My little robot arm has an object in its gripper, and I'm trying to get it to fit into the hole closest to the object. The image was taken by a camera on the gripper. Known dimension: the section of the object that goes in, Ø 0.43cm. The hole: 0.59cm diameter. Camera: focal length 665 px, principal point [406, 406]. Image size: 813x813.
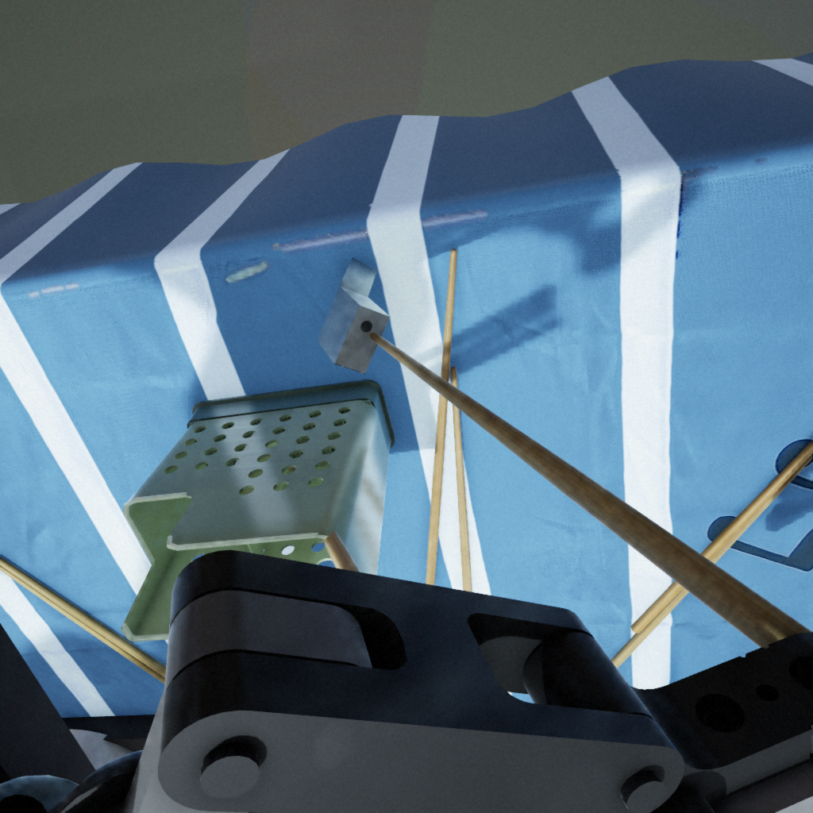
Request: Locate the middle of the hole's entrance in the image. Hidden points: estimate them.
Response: [366, 326]
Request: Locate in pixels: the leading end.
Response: [371, 334]
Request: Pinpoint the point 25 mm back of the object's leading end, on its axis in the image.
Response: [390, 348]
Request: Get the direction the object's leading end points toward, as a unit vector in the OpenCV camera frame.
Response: [-0.38, -0.34, 0.86]
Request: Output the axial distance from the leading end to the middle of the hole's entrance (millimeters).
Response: 2.4
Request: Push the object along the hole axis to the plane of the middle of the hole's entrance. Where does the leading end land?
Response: [370, 333]
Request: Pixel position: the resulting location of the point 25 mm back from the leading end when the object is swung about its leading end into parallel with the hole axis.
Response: [388, 351]
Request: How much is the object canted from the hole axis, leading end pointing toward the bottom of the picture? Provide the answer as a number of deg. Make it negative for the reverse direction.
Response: 3
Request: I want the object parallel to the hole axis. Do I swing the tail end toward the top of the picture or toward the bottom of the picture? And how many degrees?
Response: 3° down
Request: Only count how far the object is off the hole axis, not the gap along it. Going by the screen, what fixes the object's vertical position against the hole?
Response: Bring it higher
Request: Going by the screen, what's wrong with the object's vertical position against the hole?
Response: It's low
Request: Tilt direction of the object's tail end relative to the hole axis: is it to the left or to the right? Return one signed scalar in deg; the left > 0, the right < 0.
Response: -2
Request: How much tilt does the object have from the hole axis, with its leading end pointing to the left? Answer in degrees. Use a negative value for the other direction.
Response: 2
